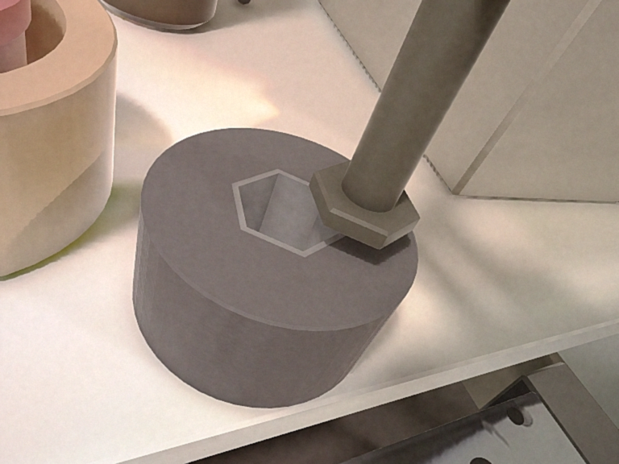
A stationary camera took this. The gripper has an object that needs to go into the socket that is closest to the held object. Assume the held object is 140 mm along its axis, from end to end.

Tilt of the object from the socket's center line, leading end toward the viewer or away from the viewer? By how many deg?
Toward, 1°
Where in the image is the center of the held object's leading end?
(359, 210)
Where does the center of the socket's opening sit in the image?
(289, 209)
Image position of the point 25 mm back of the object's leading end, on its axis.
(394, 141)
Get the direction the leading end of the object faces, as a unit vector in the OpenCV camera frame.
[-0.31, 0.70, 0.64]
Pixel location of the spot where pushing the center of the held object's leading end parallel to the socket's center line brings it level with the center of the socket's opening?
(347, 233)
